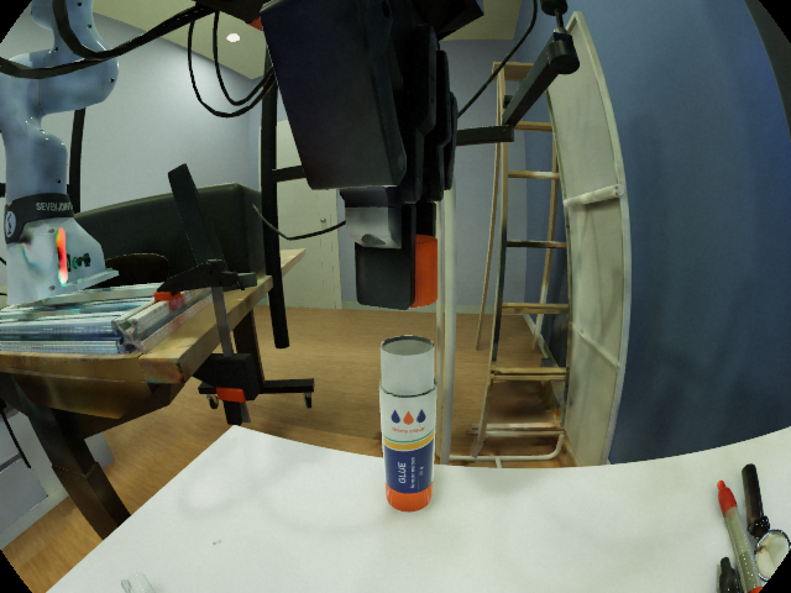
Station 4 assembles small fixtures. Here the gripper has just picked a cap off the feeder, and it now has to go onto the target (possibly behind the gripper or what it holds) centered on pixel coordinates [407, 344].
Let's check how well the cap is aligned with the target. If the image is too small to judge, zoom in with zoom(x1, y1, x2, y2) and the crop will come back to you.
zoom(330, 260, 460, 390)
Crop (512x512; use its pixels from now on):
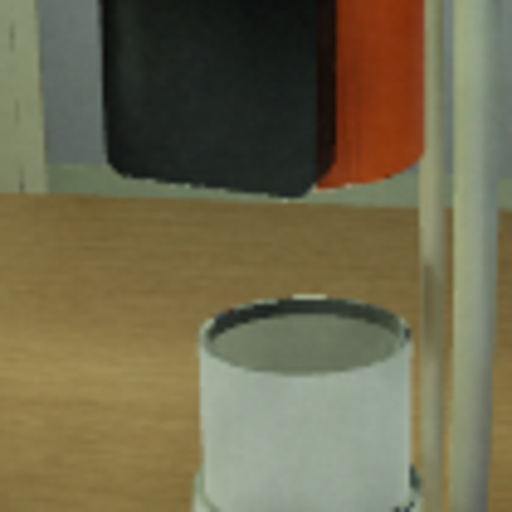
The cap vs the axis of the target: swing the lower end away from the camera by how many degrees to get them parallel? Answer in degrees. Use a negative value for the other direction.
-5
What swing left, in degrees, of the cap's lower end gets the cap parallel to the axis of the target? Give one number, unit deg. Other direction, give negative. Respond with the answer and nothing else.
0
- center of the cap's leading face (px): [298, 148]
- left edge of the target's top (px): [197, 334]
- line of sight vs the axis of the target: 68 degrees
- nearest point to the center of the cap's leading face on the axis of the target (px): [301, 148]
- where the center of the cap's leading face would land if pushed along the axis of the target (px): [301, 333]
